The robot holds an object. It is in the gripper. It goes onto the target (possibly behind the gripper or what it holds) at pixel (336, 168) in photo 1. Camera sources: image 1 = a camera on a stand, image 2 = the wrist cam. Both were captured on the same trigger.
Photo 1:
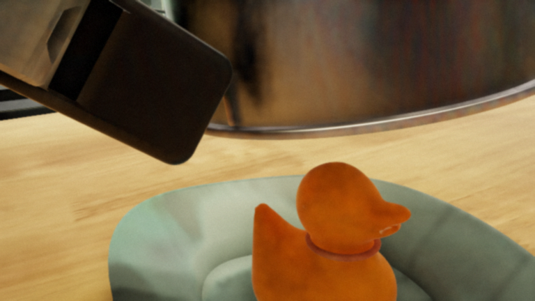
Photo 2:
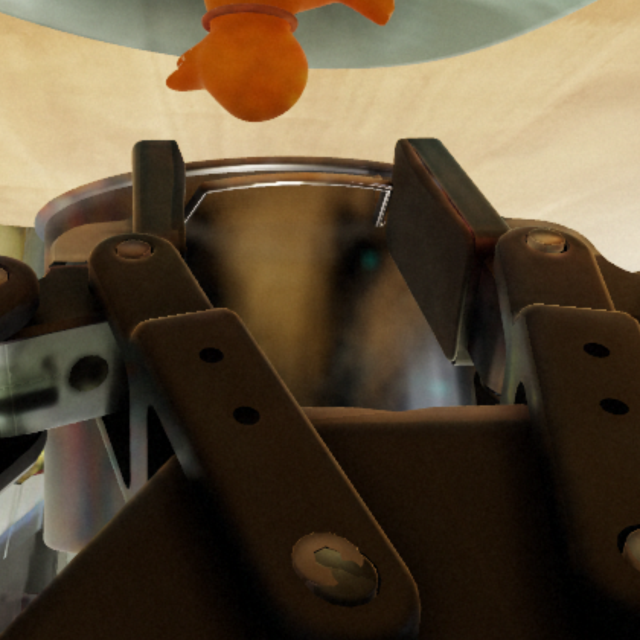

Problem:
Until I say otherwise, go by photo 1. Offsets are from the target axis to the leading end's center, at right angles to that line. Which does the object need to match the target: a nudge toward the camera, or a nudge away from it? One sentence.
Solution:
It needs a nudge toward the camera.
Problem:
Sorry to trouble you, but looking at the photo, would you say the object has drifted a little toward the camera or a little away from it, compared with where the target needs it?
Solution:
away
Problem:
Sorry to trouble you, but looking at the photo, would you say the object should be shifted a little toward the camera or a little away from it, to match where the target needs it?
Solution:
toward
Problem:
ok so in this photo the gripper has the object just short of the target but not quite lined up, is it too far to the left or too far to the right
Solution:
too far to the right
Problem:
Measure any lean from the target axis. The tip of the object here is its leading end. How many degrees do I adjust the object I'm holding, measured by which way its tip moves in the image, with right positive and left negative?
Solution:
-8.6°
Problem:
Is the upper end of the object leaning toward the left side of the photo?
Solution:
Yes
